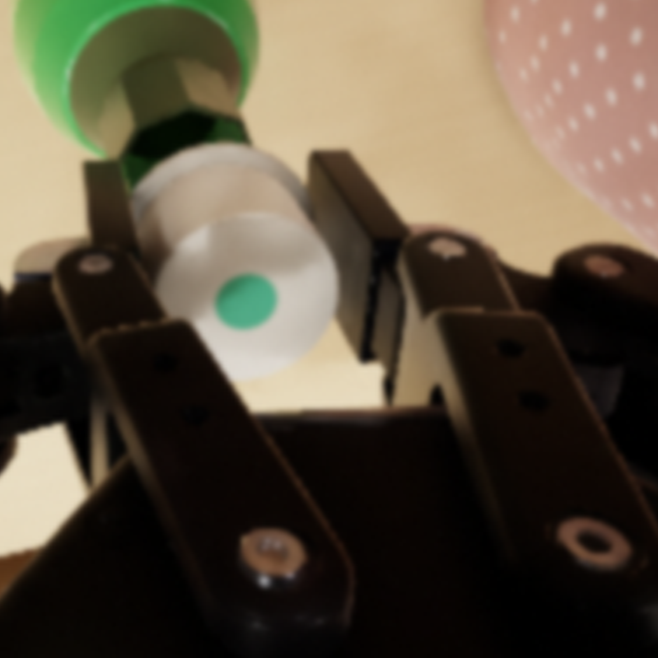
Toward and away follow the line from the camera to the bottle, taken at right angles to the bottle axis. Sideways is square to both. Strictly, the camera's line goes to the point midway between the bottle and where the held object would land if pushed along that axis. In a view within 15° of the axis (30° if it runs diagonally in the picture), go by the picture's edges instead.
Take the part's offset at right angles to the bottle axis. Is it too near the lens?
No
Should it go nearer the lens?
Yes
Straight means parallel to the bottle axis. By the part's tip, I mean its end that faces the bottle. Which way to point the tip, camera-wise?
Toward the camera.
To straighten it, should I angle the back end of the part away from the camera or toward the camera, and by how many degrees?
Away from the camera, 10.6 degrees
